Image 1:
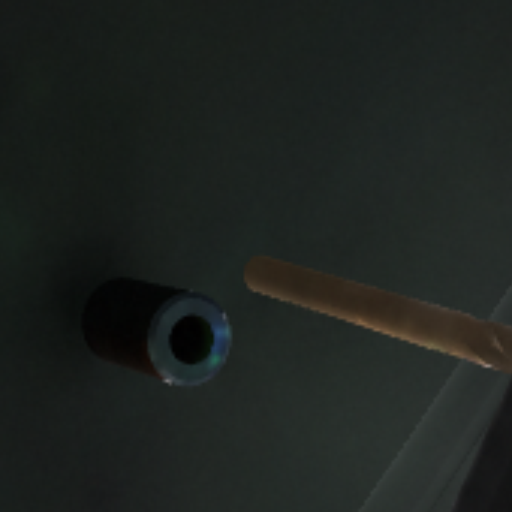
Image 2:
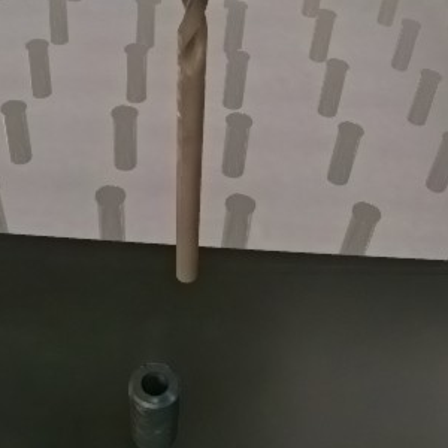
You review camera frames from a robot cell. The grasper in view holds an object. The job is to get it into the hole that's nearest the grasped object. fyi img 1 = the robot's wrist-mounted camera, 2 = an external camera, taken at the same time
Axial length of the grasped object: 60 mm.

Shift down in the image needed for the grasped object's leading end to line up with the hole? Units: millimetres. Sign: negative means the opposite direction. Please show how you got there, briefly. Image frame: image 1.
Leading end at (258, 272), hole at (191, 339)
Gap along the axis ≈ 15.7 mm
Pushed straight in, it lands at (169, 256)
Its miss has a component of 76.3 px up in the image
Scale that way ≈ 14.65 px/mm
Offset = 76.3 / 14.65 = 5.2 mm
So: 5.2
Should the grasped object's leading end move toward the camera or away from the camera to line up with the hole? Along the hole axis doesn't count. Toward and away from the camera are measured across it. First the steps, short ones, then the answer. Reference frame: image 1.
Image 1: leading end at (258, 272), hole at (191, 339)
Image 2: leading end at (186, 275), hole at (154, 383)
Let g be the gap along the axis, d the offset away from image 1's camera, and s the offset downward in image 1
s ≈ -5.2 mm
In image 1 it looks 3.1 mm out along the axis: 0.39 g + 0.92 d + 0.04 s = 3.1
In image 2 it looks 11.8 mm out along the axis: 0.47 g - 0.79 d - 0.4 s = 11.8
Solving: g = 15.6 mm, d = -3.0 mm
So: Away
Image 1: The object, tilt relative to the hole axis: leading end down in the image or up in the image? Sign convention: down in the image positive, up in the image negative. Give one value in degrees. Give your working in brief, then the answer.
Leading end at (258, 272)
30 mm back along its center line: (490, 344)
If it were straight, that would be at (488, 314)
The difference has a component of 29.1 px down in the image
At about 19.9 px/mm, that's 29.1 / 19.9 = 1.5 mm
Its rear end leans asin(1.5 / 30) = 3° that way, so its leading end points up in the image
So: -3
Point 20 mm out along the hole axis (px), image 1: (310, 372)
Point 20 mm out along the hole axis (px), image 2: (156, 288)
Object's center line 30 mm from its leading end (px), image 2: (191, 47)
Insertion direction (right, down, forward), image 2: [-0.07, 0.67, 0.74]
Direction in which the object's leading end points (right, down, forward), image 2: [-0.04, 0.65, 0.76]
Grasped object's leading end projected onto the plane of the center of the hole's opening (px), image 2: (181, 349)
